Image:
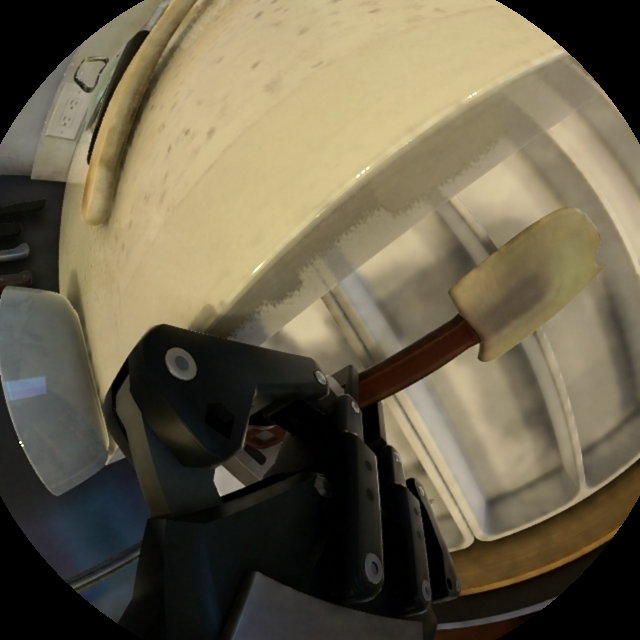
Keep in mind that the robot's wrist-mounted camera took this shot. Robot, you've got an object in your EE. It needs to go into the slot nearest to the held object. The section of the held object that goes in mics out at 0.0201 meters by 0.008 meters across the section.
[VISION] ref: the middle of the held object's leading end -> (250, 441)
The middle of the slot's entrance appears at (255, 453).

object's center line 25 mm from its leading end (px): (270, 433)
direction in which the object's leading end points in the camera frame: [-0.72, 0.54, 0.43]
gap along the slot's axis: 7.9 mm
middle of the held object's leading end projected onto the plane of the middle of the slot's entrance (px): (244, 443)
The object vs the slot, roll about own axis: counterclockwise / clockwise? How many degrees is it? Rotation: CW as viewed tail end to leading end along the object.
8° counterclockwise
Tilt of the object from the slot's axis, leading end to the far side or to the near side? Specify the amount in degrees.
1° to the near side
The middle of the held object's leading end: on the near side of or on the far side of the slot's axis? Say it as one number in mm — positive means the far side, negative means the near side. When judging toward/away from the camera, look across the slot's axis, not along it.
-5.5
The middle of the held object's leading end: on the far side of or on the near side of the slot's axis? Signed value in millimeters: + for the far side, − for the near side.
-5.5
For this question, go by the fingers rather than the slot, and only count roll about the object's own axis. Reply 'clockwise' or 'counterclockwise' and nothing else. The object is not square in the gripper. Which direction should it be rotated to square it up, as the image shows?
clockwise
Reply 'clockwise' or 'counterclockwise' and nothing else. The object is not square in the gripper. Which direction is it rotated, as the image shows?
counterclockwise
